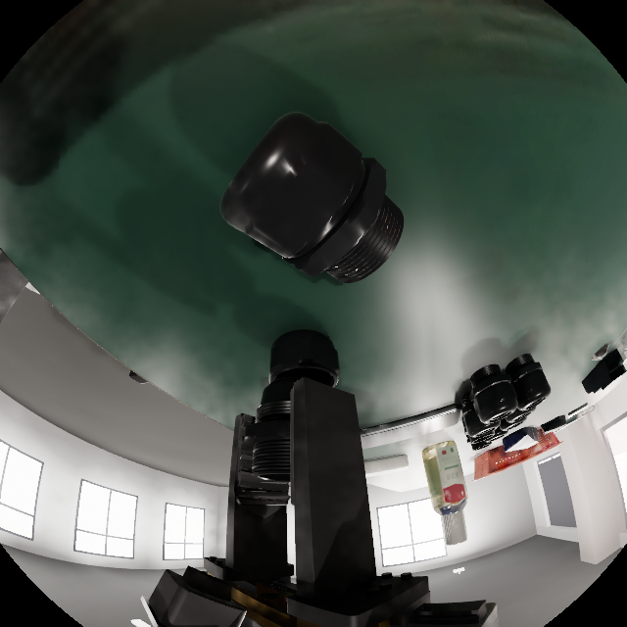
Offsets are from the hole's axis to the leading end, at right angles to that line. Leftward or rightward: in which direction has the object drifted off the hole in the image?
Leftward
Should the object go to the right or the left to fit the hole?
It should go to the right.
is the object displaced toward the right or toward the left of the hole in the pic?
toward the left
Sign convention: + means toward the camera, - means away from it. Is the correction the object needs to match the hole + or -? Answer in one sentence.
The correction is -.
